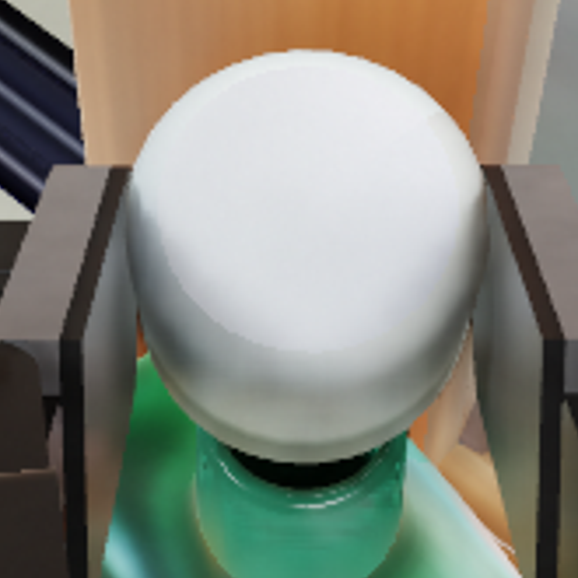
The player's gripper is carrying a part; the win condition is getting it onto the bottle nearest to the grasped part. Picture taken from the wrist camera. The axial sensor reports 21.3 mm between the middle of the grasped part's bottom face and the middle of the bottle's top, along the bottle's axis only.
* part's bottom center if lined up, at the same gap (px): (307,296)
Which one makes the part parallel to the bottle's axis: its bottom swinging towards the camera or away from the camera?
towards
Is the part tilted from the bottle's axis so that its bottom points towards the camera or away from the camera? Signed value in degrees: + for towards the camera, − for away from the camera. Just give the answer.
-13
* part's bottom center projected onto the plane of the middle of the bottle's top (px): (300,405)
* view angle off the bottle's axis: 28°
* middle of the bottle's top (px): (303,406)
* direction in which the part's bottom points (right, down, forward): [-0.01, 0.52, 0.85]
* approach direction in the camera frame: [-0.02, 0.70, 0.71]
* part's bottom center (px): (304,295)
